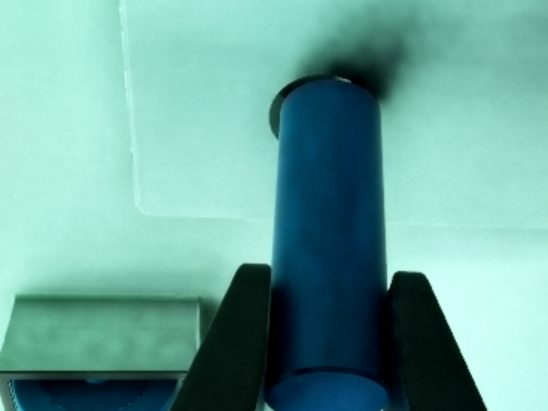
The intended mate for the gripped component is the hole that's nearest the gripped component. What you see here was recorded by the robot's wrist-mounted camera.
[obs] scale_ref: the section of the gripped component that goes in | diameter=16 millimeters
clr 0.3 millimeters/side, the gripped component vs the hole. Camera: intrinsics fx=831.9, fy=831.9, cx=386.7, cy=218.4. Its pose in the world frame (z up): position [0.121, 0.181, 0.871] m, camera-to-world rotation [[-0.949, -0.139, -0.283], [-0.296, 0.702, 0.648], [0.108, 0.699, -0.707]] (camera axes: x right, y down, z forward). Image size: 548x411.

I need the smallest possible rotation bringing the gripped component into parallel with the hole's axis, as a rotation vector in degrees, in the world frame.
[9, -2, 0]

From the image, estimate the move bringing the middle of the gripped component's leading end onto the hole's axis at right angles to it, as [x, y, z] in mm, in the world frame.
[0.6, 3.7, 0.0]

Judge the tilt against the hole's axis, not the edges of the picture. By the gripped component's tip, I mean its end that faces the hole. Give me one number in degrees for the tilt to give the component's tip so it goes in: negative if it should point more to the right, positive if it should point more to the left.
+4.5°

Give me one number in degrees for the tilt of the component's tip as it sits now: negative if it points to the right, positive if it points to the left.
-4.5°

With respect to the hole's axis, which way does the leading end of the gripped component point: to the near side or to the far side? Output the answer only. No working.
near side

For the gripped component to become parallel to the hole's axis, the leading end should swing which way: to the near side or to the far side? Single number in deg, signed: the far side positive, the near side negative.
7.7

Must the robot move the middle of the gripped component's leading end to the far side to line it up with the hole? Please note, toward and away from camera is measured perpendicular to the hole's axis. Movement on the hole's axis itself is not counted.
yes

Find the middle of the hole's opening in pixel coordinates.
[320, 117]

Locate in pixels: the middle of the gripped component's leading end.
[331, 114]

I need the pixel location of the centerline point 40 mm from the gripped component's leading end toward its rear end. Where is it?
[328, 333]

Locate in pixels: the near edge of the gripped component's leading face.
[327, 76]

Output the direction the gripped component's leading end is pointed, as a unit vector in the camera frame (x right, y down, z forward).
[-0.03, -0.79, 0.61]

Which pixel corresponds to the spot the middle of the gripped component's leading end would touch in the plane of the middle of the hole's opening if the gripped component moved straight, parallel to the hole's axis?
[329, 100]

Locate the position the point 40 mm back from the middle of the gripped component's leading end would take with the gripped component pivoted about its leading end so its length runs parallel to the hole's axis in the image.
[350, 307]
